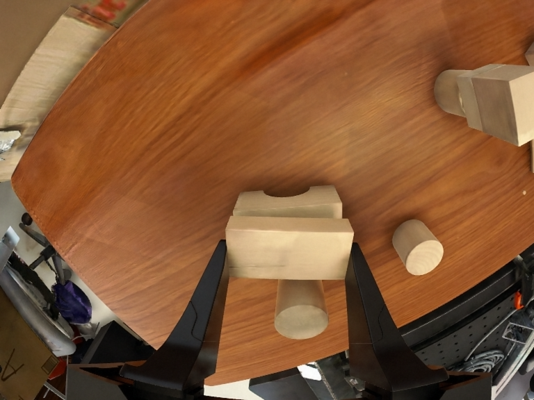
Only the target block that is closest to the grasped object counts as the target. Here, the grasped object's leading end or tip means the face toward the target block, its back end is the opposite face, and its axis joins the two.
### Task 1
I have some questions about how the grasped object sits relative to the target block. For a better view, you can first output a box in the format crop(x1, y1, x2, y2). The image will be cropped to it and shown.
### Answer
crop(180, 160, 360, 340)
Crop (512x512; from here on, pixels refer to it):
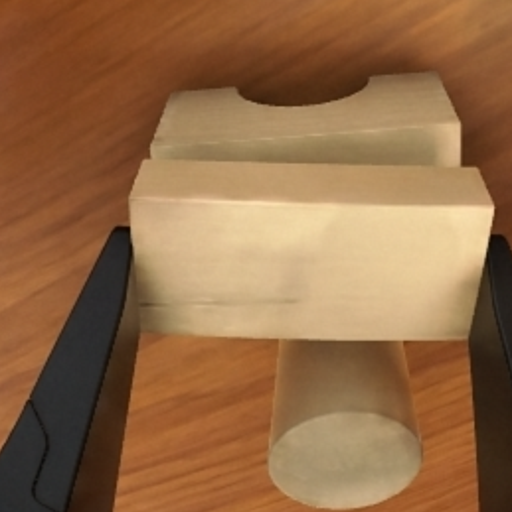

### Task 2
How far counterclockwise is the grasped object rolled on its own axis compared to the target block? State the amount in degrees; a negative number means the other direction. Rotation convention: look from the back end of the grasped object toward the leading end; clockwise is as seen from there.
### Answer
-7

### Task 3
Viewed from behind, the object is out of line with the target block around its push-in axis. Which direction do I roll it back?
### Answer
Counterclockwise

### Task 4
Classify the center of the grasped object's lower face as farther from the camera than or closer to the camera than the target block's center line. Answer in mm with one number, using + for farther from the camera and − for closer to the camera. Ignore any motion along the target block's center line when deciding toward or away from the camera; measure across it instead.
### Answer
-0.5

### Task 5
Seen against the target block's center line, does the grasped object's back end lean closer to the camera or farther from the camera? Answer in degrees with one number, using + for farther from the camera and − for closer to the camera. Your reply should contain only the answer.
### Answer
0

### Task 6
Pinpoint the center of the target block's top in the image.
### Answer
[309, 201]

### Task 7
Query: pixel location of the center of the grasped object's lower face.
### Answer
[308, 231]

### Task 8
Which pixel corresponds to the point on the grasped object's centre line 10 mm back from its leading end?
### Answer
[309, 262]

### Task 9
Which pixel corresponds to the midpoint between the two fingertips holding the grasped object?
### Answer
[303, 240]

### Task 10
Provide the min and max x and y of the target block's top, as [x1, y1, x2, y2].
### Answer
[146, 121, 461, 271]

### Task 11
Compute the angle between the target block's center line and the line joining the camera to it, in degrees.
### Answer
30°

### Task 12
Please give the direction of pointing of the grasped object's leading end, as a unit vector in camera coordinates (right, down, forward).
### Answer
[0.05, -0.41, 0.91]

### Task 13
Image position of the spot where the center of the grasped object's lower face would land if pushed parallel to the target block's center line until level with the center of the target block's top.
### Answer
[307, 199]

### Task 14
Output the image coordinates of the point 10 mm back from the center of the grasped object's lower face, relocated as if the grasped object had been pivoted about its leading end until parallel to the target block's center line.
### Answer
[309, 262]
